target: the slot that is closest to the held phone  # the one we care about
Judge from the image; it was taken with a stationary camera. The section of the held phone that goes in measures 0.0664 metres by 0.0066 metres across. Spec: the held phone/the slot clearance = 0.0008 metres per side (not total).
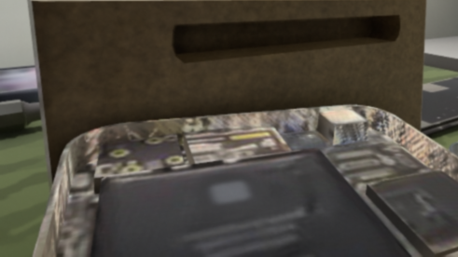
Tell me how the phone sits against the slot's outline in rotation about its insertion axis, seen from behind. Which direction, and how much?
Clockwise, 3 degrees
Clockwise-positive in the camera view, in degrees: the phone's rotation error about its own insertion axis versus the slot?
3°
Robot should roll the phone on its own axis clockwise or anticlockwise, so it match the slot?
anticlockwise
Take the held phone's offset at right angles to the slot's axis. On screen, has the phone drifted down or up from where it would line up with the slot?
Down
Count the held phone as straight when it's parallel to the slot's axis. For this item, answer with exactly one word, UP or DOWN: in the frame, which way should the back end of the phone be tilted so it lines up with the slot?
UP
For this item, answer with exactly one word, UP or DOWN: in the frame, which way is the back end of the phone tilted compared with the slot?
DOWN
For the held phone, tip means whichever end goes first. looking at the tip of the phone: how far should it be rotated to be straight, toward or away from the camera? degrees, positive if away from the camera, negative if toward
-9°
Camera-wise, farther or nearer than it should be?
Nearer
